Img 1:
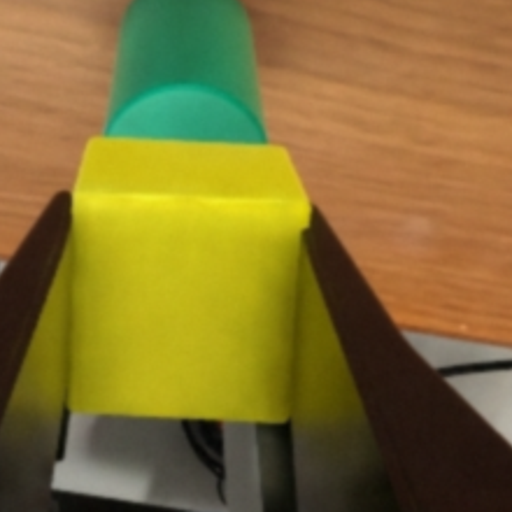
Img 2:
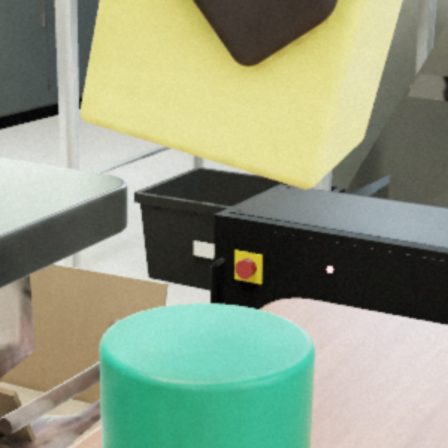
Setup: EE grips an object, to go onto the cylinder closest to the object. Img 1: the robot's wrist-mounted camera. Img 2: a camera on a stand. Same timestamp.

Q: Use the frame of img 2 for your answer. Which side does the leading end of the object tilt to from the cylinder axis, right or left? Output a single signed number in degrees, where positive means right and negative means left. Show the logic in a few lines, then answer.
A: Leading end at (227, 133)
10 mm back along its center line: (244, 58)
If it were straight, that would be at (228, 56)
The difference has a component of 15.9 px right
At about 7.98 px/mm, that's 15.9 / 7.98 = 2.0 mm
Its tail end leans asin(2.0 / 10) = 12° that way, so its leading end points left
Answer: -12
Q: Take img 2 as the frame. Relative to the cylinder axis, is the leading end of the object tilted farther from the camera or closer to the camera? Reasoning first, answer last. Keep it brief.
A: Leading end at (227, 133)
10 mm back along its center line: (244, 58)
If it were straight, that would be at (228, 56)
The difference has a component of 0.7 px closer to the camera
At about 1.03 px/mm, that's 0.7 / 1.03 = 0.7 mm
Its tail end leans asin(0.7 / 10) = 4° that way, so its leading end points farther from the camera
Answer: farther
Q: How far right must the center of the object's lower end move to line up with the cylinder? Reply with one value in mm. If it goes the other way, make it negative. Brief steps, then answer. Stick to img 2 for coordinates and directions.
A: Leading end at (227, 133), cylinder at (206, 338)
Gap along the axis ≈ 28.7 mm
Pushed straight on, it lands at (224, 340)
Its miss has a component of 17.7 px right
Scale that way ≈ 7.35 px/mm
Offset = 17.7 / 7.35 = 2.4 mm
Answer: -2.4
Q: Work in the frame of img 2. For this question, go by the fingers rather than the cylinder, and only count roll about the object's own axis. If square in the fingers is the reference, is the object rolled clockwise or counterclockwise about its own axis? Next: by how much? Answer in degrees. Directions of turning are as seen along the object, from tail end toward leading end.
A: 1° clockwise
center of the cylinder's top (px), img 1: (184, 163)
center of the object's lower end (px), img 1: (181, 237)
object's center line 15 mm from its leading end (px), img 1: (181, 274)
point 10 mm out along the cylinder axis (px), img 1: (184, 191)
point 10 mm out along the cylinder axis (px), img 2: (207, 269)
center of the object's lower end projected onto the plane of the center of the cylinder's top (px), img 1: (183, 150)
